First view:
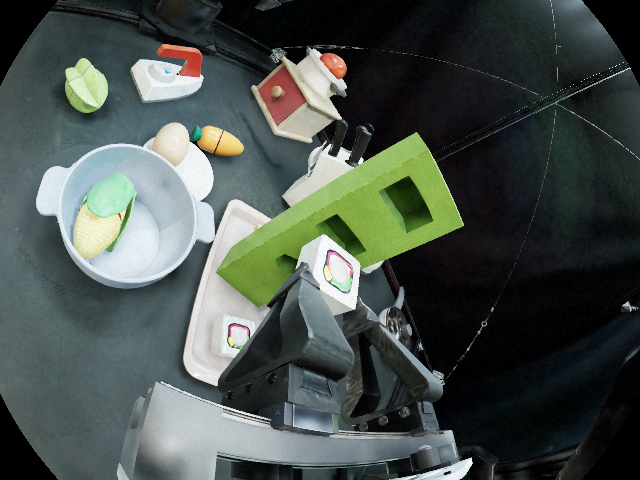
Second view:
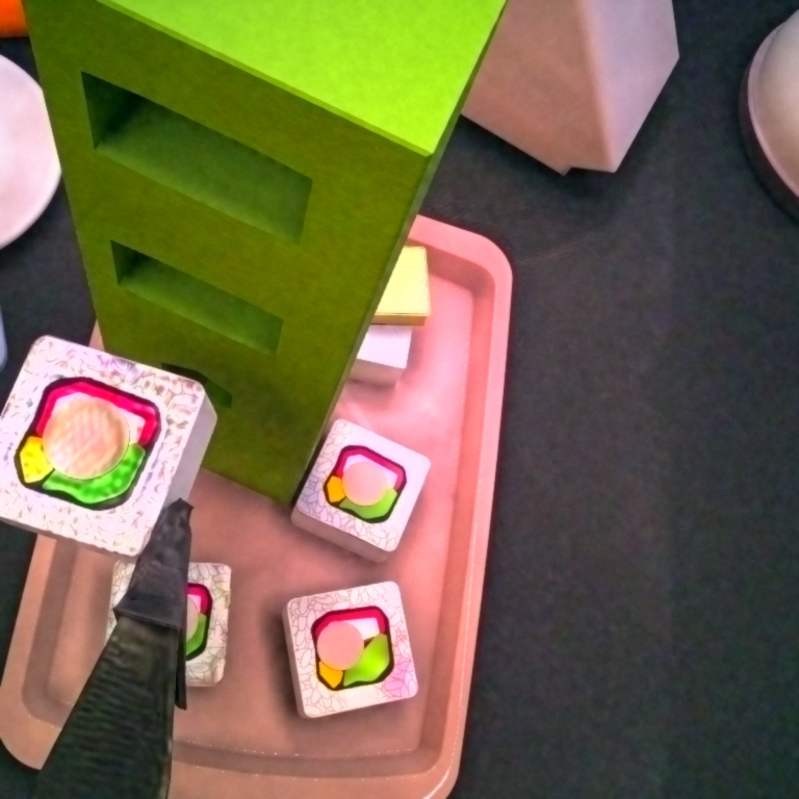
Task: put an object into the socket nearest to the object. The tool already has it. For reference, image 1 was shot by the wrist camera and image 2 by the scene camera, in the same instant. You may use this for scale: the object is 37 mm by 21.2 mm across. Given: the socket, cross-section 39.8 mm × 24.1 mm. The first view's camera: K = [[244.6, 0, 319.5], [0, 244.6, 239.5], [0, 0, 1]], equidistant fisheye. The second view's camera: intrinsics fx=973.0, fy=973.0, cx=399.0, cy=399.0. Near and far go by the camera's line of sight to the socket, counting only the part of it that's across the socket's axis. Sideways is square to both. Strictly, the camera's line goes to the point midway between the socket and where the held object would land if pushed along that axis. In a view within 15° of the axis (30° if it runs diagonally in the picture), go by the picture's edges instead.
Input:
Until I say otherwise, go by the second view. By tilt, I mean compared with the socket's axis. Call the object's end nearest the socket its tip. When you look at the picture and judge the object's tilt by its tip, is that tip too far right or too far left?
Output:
The tip is too far left.
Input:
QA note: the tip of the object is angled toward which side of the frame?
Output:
Left
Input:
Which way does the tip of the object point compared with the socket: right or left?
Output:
Left
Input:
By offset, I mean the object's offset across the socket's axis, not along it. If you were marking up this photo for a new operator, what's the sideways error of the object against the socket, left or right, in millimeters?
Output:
Left, 4.5 mm
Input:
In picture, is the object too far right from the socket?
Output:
No
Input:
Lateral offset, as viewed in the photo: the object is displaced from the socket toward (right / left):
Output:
Left
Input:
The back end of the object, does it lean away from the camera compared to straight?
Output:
Yes
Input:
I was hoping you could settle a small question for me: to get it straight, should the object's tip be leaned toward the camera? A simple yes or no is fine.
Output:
No
